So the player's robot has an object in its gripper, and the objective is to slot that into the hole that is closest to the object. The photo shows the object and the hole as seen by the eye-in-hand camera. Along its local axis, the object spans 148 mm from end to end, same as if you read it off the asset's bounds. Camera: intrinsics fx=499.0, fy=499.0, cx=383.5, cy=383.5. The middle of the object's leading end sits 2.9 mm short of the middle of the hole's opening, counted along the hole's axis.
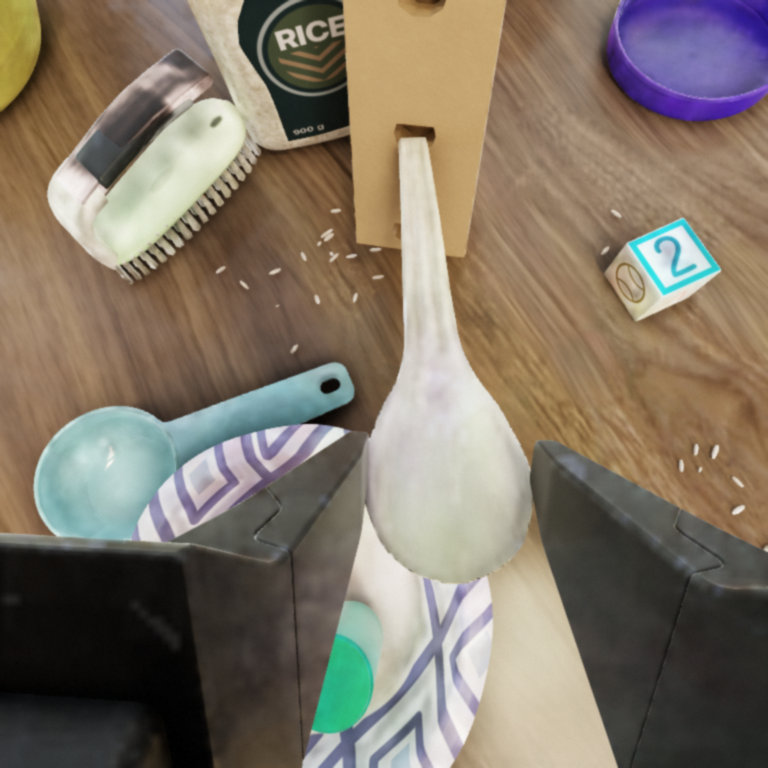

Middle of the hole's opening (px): (414,138)
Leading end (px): (412,141)
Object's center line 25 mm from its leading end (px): (417,187)
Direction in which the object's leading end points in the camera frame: [-0.03, -0.85, 0.52]
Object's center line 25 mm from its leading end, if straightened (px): (399,180)
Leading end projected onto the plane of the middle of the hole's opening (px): (414,137)

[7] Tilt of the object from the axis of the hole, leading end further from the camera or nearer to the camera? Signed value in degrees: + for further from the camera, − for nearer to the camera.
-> -1

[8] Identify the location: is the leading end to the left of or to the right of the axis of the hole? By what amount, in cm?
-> 0.02 cm left

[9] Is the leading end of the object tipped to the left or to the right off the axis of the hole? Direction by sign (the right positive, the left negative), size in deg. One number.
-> -15
